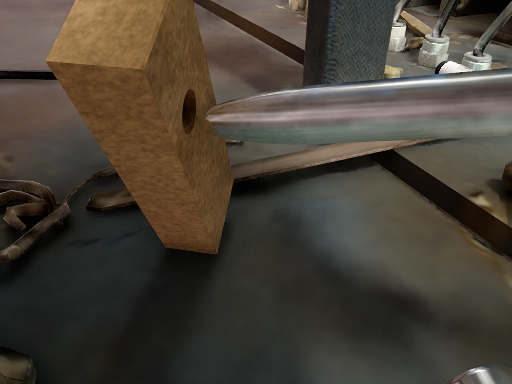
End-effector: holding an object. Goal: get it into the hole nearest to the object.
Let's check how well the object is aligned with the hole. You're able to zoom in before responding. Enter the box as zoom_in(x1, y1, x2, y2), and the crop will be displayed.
zoom_in(120, 0, 360, 240)
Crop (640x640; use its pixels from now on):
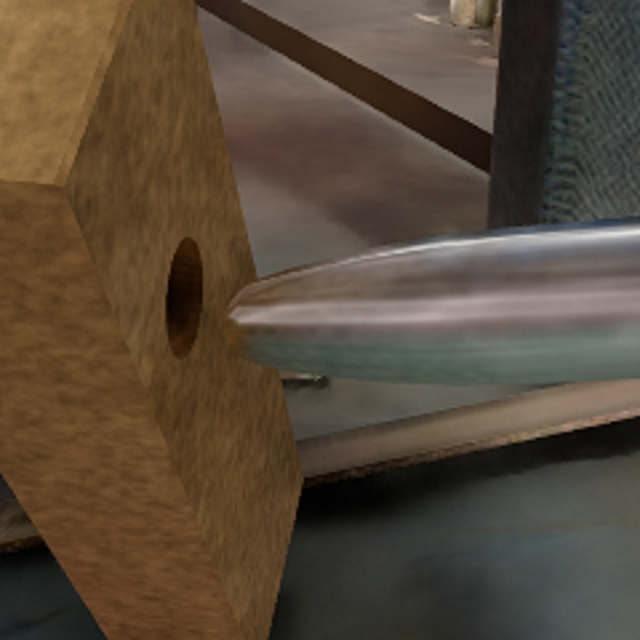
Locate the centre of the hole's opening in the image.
(185,298)
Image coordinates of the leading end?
(233,324)
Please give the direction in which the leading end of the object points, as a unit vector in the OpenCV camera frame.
[-0.93, 0.00, 0.37]
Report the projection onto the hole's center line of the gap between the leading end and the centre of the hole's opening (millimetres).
6.2 mm
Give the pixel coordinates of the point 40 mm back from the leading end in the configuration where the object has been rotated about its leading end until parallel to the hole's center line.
(630,364)
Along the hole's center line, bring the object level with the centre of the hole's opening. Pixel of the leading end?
(174,318)
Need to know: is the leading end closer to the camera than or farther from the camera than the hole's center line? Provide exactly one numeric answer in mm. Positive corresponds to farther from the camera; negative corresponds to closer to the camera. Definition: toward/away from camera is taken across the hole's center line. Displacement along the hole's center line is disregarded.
-3.3
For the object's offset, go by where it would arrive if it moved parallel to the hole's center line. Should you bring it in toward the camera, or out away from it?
Out away from it
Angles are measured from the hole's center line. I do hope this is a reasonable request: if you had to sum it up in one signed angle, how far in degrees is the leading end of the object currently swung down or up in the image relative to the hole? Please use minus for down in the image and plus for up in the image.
-8°
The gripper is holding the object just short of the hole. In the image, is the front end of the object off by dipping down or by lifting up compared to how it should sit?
down
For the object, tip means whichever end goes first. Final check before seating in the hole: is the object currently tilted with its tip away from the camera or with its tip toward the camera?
It is tilted with its tip 12° away from the camera.
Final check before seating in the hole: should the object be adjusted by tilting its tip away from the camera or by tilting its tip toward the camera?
It should be adjusted by tilting its tip 12° toward the camera.
